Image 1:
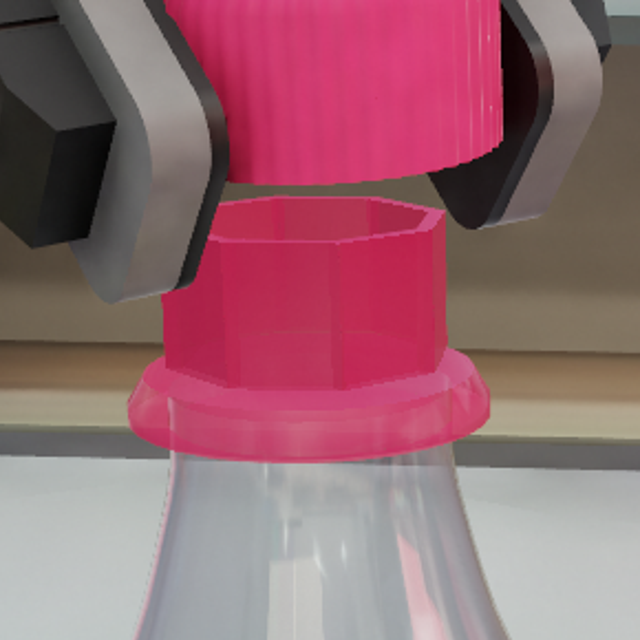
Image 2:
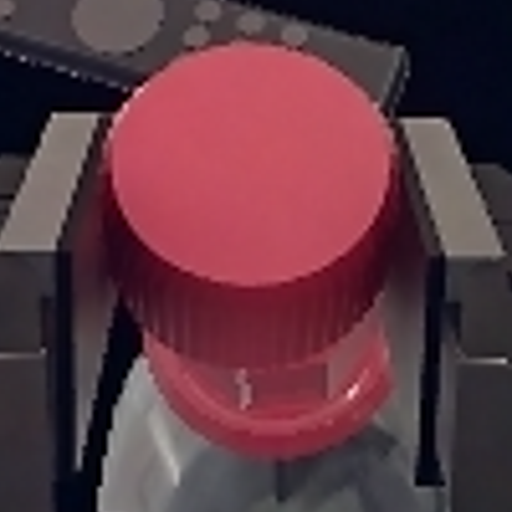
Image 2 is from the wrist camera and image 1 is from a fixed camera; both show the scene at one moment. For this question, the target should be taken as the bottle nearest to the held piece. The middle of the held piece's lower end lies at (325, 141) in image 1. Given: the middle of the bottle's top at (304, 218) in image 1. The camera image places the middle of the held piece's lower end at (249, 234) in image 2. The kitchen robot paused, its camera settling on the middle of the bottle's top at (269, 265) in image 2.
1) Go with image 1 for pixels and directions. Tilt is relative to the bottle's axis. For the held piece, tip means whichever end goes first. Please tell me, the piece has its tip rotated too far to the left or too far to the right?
Too far to the right.

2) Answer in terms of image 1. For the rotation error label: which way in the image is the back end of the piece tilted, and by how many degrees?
Left, 2°

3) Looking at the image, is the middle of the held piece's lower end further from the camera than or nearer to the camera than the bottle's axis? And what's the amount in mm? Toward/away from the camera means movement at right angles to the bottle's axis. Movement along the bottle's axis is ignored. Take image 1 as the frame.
Further, 0.2 mm

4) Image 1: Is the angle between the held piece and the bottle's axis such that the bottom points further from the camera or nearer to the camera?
Further

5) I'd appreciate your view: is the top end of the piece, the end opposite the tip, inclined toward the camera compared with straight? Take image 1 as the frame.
Yes

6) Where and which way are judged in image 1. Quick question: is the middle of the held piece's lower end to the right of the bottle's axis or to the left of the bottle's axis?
Right

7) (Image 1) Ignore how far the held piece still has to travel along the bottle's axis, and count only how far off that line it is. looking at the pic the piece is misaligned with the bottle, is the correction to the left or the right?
to the left
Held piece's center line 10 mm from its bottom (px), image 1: (317, 22)
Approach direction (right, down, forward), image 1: [0.00, 0.95, 0.31]
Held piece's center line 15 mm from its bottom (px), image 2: (250, 162)
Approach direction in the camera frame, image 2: [0.05, 0.56, 0.83]
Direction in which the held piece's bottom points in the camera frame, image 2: [-0.02, 0.61, 0.79]
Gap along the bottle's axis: 6.6 mm
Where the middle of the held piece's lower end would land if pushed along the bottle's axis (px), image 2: (252, 259)
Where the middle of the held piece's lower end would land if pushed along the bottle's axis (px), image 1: (327, 217)
